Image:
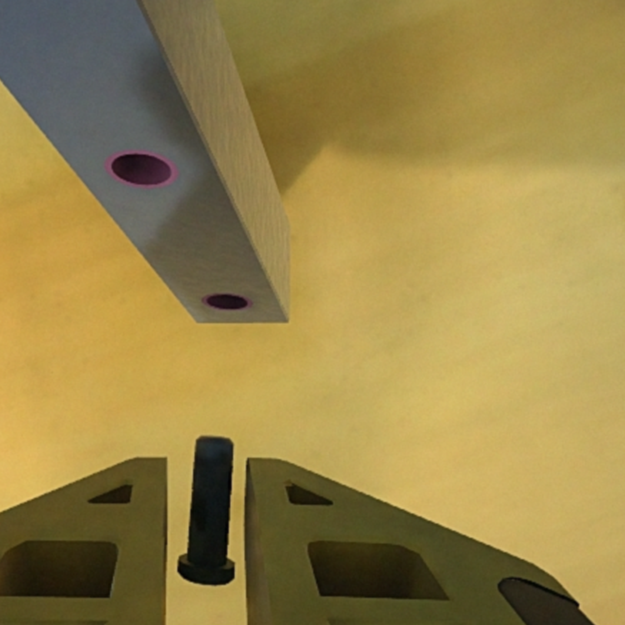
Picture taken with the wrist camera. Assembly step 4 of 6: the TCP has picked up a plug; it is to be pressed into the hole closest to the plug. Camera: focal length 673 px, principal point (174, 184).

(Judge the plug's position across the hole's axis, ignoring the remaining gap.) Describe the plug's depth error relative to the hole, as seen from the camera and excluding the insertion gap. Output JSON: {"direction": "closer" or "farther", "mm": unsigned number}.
{"direction": "closer", "mm": 4.4}
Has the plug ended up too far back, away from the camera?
No
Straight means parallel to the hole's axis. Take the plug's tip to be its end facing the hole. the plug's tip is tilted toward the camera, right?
yes
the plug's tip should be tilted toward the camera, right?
no
